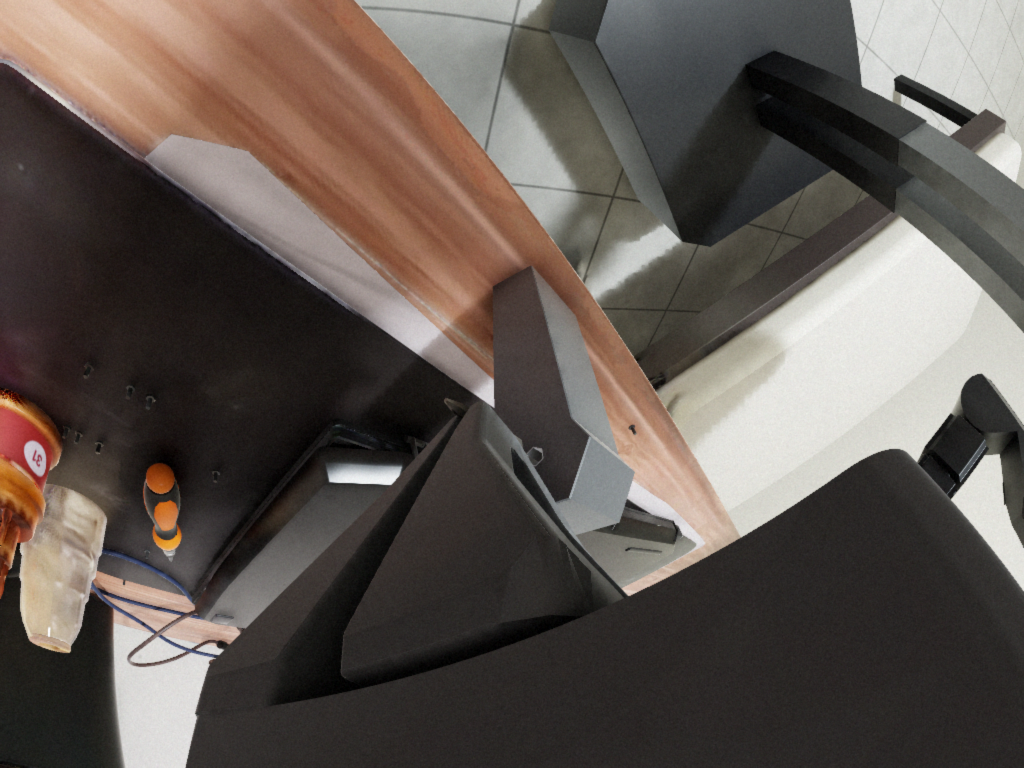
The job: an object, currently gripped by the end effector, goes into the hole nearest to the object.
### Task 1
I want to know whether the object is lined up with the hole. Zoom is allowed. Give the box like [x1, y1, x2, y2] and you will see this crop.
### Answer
[410, 370, 570, 530]
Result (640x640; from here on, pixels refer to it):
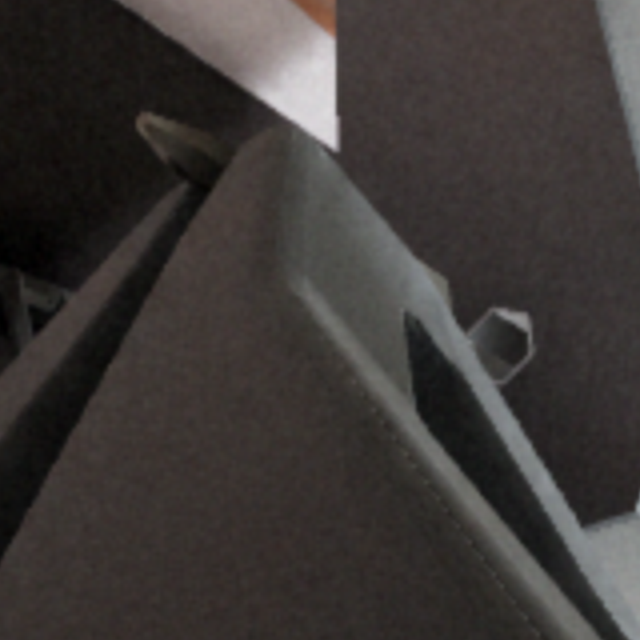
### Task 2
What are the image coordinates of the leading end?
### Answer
(423, 304)
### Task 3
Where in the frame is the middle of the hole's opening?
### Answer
(497, 346)
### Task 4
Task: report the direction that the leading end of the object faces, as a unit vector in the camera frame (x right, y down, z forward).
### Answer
[0.54, 0.45, 0.71]
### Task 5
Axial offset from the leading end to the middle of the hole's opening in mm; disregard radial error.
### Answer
5.7 mm
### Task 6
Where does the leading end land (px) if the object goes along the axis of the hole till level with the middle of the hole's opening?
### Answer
(470, 332)
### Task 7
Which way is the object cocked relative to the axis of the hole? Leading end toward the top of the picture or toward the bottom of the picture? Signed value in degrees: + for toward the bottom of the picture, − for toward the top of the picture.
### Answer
1.5
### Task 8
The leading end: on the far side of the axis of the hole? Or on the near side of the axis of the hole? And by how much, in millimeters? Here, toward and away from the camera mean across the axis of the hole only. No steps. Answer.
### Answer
2.5 mm to the far side
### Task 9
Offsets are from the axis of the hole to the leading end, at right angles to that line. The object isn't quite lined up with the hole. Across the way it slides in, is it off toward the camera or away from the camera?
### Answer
away
